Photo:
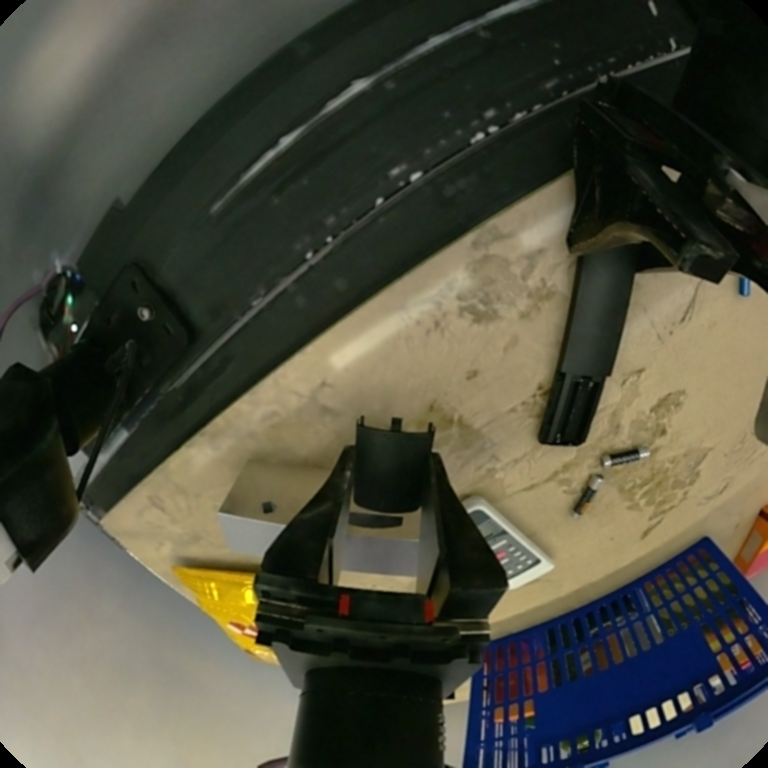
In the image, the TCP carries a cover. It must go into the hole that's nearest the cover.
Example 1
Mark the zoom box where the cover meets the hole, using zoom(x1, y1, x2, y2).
zoom(300, 400, 490, 590)
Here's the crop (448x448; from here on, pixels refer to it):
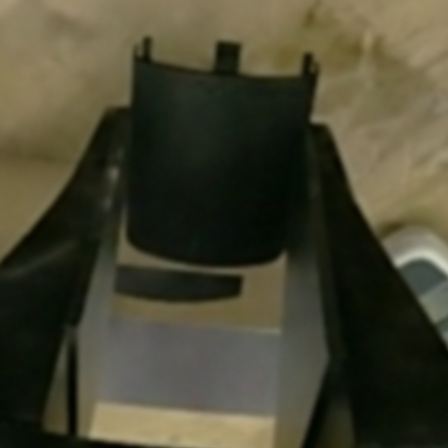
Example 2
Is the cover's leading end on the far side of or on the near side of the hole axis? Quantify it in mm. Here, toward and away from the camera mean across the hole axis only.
near side, 9.1 mm
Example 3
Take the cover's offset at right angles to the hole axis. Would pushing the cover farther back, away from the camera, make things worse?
No
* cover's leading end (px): (202, 258)
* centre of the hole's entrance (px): (162, 284)
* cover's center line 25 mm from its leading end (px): (212, 181)
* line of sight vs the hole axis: 43 degrees
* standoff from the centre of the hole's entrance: 20.4 mm
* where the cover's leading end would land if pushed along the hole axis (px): (197, 313)
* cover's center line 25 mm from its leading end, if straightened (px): (210, 180)
